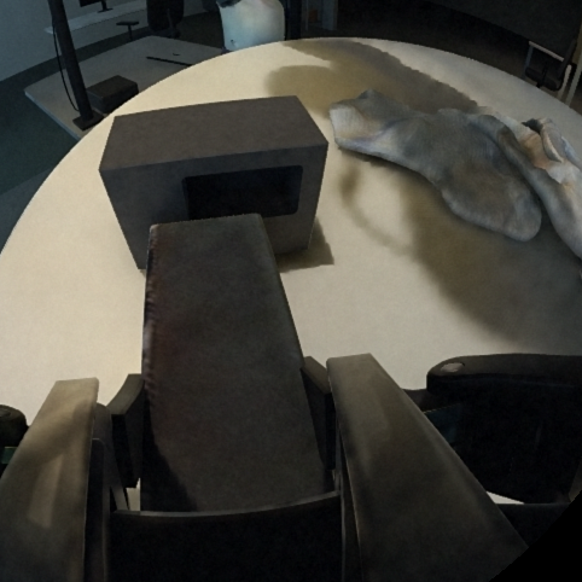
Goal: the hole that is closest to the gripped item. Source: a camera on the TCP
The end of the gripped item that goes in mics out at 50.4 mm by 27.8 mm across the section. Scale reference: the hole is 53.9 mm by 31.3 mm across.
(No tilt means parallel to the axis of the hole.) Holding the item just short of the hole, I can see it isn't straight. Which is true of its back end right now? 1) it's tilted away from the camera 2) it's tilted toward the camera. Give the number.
2

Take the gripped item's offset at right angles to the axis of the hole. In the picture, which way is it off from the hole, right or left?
left

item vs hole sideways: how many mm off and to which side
19.8 mm, left

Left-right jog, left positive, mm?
-19.8 mm

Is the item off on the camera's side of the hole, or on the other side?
the other side

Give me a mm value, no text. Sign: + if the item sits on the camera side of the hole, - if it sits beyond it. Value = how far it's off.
-14.3
